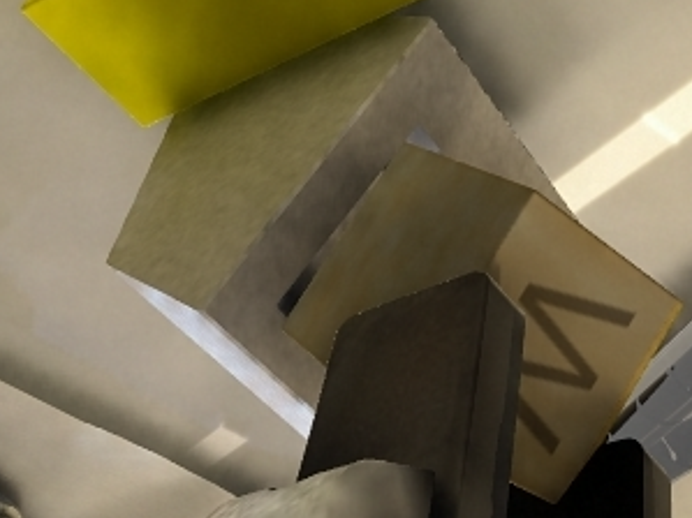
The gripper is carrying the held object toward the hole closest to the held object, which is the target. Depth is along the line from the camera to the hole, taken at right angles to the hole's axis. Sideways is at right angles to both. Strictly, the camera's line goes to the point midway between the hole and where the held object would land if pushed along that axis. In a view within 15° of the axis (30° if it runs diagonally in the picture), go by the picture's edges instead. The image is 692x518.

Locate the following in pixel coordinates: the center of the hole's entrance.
(414, 280)

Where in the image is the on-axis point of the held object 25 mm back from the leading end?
(525, 350)

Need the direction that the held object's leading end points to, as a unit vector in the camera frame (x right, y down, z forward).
[-0.53, -0.17, 0.83]

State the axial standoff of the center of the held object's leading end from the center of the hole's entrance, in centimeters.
1.32 cm

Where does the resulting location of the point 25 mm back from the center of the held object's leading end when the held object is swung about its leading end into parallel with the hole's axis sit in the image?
(552, 328)

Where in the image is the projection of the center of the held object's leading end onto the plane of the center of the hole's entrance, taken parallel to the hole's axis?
(363, 261)

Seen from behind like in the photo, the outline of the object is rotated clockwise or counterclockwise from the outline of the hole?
counterclockwise

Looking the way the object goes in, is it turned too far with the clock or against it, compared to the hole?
Against it

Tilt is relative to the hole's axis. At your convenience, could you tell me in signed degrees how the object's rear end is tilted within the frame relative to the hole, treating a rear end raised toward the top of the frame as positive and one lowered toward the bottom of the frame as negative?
-7.9°

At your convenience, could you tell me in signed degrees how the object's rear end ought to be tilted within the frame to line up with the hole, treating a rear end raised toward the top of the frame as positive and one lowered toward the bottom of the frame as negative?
+7.9°

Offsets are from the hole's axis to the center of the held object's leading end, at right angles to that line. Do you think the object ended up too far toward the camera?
Yes

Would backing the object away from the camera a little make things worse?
No

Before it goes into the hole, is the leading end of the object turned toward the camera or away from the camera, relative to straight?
away

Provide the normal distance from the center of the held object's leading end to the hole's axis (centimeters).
1.08 cm
